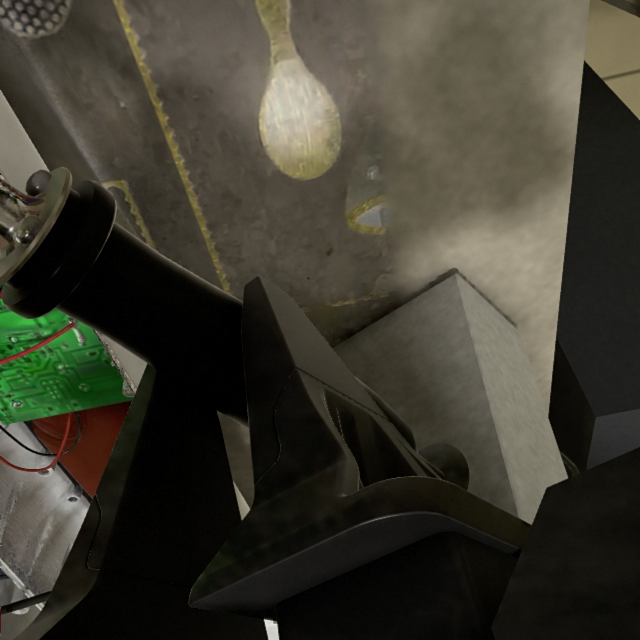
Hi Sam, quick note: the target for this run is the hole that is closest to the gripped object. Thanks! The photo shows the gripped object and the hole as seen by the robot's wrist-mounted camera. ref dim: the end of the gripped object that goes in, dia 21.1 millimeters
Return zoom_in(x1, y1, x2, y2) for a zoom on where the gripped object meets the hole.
zoom_in(350, 390, 600, 640)
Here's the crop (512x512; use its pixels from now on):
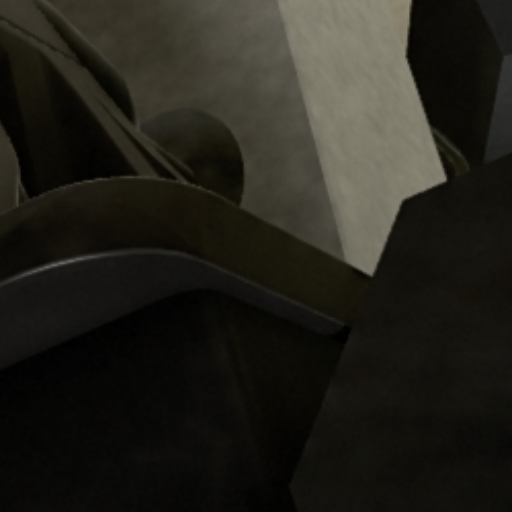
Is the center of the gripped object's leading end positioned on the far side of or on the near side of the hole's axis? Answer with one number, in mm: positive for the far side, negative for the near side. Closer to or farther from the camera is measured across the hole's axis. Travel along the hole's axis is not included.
-15
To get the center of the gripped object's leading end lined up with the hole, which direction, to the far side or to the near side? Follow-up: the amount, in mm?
15 mm to the far side
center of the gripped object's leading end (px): [174, 189]
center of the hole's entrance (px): [170, 188]
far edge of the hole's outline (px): [115, 156]
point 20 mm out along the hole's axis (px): [94, 144]
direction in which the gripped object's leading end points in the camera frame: [0.64, 0.48, 0.60]
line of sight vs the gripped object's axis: 37°
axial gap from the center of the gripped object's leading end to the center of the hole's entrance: 18 mm
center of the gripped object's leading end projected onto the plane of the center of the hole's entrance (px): [242, 229]
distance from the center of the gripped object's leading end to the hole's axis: 15 mm
